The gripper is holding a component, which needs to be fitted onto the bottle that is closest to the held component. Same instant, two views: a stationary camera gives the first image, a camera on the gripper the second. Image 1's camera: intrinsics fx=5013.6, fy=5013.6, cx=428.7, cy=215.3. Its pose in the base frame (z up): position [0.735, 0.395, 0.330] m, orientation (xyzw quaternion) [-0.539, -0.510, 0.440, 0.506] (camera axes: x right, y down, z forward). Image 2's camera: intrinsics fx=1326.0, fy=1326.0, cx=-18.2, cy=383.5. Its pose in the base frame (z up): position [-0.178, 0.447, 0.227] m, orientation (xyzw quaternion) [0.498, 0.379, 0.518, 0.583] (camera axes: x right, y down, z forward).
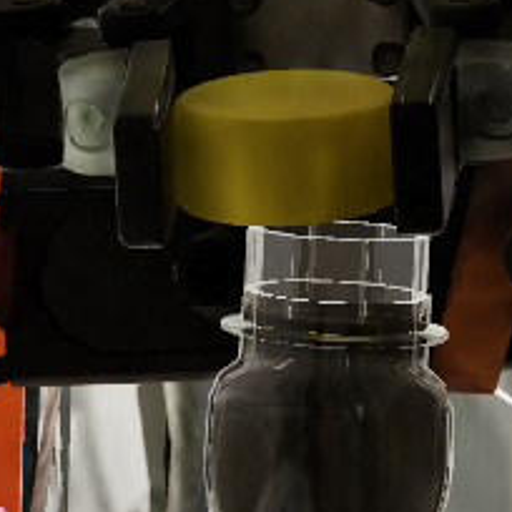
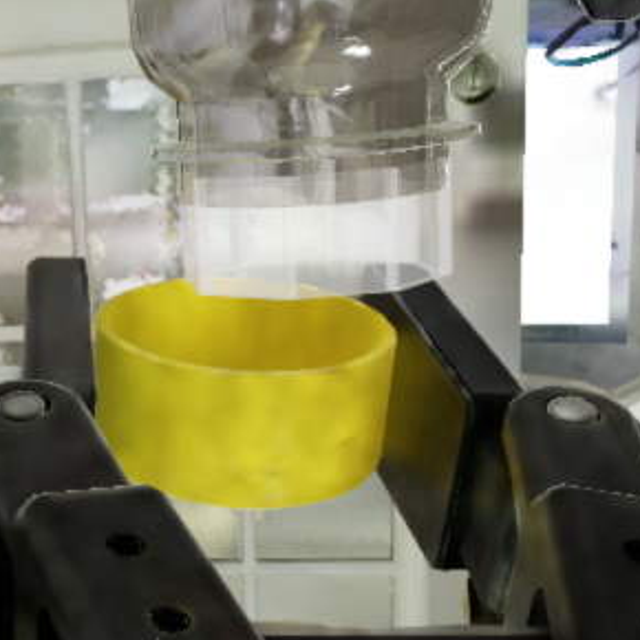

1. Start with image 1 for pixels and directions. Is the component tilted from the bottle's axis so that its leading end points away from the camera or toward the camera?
away
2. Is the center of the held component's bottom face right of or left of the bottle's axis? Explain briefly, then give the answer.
Leading end at x=290, y=197, bottle at x=339, y=229
Gap along the axis ≈ 4.9 mm
Pushed straight on, it lands at x=289, y=229
Its miss has a component of 50.1 px left
Scale that way ≈ 6.55 px/mm
Offset = 50.1 / 6.55 = 7.6 mm
=> left
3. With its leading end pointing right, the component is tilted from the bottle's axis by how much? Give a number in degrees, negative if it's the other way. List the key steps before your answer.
Leading end at x=290, y=197
10 mm back along its center line: x=287, y=133
If it were straight, that would be at x=293, y=131
The difference has a component of 5.9 px left
At about 6.58 px/mm, that's 5.9 / 6.58 = 0.9 mm
Its back end leans asin(0.9 / 10) = 5° that way, so its leading end points right
=> 5
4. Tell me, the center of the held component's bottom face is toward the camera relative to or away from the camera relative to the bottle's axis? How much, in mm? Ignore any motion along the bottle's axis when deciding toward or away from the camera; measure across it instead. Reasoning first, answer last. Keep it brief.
Leading end at x=290, y=197, bottle at x=339, y=229
Gap along the axis ≈ 4.9 mm
Pushed straight on, it lands at x=289, y=229
Its miss has a component of 2.1 px toward the camera
Scale that way ≈ 0.68 px/mm
Offset = 2.1 / 0.68 = 3.1 mm
=> 3.1 mm toward
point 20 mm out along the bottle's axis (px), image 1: x=344, y=99
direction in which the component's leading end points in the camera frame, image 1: [0.05, 0.96, 0.26]
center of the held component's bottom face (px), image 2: x=243, y=321
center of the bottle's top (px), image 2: x=313, y=278
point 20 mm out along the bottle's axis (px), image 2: x=316, y=450
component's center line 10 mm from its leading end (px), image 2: x=236, y=400
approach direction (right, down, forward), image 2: [-0.07, -0.97, -0.22]
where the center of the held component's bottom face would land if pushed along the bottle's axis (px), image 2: x=241, y=278
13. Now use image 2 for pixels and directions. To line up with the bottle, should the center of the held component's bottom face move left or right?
right
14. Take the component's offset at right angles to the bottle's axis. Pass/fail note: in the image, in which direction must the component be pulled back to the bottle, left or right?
Right
